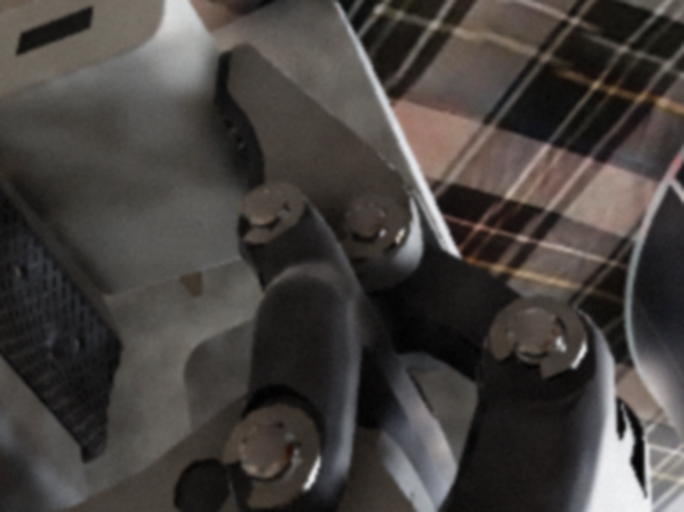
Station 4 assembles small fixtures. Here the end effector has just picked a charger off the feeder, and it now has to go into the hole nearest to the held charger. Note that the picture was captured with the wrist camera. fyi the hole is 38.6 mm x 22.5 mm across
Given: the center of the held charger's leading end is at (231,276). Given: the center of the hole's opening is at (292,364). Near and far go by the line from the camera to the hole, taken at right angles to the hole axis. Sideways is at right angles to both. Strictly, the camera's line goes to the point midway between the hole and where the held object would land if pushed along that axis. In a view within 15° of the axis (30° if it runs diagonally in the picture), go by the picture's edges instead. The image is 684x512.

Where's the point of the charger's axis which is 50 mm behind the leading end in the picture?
(98,91)

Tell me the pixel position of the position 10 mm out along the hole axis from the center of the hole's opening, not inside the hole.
(266,331)

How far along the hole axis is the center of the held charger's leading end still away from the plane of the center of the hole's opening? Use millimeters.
3.1 mm

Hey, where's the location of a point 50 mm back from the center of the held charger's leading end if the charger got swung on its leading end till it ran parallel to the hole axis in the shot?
(94,95)

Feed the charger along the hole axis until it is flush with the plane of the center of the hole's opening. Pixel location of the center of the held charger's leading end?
(238,286)

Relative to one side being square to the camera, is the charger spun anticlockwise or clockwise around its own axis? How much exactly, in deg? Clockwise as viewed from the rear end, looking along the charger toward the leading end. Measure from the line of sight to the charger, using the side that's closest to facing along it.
Clockwise, 28°

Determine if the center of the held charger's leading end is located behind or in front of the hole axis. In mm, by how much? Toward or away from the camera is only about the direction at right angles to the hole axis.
Behind, 19.8 mm

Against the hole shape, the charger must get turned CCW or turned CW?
CCW

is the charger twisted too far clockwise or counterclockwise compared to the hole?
clockwise

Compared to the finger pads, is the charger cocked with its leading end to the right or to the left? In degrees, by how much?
0°

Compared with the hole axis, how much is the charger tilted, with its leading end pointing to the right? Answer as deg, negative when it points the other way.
-1

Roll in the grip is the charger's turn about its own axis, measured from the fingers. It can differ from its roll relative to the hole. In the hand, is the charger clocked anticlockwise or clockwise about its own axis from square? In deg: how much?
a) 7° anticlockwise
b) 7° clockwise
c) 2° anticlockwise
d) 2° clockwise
b
